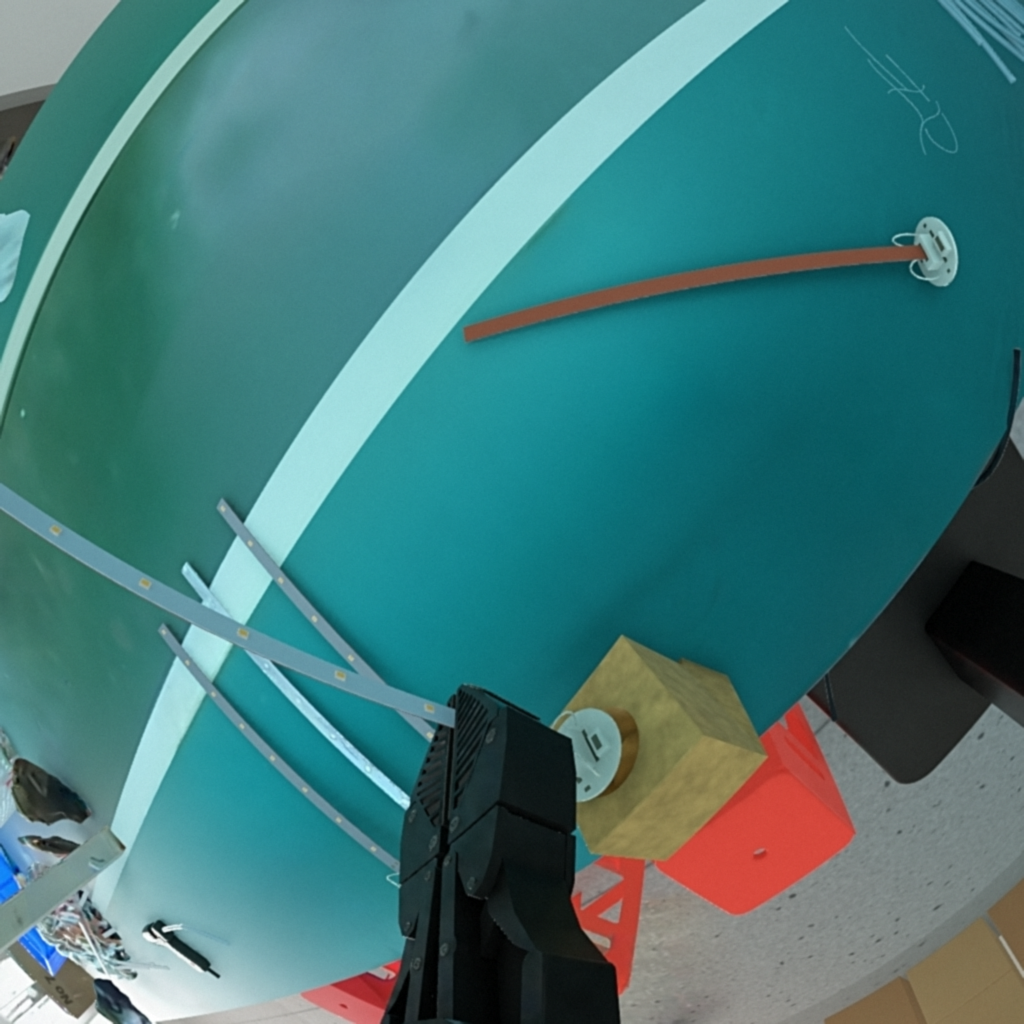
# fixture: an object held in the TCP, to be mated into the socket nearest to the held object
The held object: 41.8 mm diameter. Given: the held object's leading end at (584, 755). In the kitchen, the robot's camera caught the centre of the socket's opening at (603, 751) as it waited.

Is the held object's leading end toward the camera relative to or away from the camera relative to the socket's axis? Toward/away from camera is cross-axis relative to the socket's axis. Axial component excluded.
Toward

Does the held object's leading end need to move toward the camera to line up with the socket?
No

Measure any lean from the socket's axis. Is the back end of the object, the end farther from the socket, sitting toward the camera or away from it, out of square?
Toward the camera

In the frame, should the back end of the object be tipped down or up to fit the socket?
up

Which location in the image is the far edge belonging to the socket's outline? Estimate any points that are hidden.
(574, 743)

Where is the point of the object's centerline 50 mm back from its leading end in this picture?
(492, 730)

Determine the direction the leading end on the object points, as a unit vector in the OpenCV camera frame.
[0.77, 0.46, 0.43]

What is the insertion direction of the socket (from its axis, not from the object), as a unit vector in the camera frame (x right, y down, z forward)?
[0.81, 0.48, 0.35]

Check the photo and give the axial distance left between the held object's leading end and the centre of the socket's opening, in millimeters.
11.4 mm

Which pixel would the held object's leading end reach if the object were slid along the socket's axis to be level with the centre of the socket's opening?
(603, 760)

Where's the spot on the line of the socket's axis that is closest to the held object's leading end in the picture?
(584, 745)
